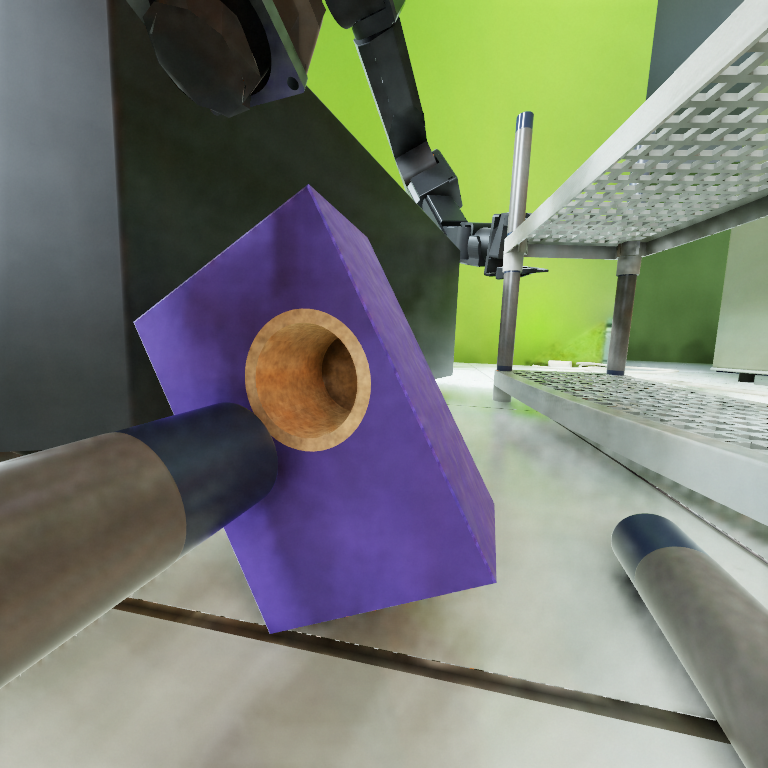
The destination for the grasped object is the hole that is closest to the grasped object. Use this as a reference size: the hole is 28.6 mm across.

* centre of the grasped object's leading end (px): [235, 453]
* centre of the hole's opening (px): [303, 381]
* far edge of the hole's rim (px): [258, 396]
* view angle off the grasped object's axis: 50°
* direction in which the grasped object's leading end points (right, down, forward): [0.35, -0.17, 0.92]
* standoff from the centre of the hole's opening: 12.3 mm
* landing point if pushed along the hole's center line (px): [270, 439]

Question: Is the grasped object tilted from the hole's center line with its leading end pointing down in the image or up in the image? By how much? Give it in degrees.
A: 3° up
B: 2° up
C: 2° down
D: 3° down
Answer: A

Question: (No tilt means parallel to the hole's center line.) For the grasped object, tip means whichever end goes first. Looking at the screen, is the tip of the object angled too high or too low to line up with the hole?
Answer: Too high

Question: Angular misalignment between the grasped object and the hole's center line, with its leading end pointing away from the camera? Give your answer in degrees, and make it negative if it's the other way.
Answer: -4

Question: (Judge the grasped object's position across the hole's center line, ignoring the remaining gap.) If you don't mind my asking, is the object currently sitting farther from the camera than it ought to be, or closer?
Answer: farther

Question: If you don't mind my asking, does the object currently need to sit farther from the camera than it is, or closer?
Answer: closer
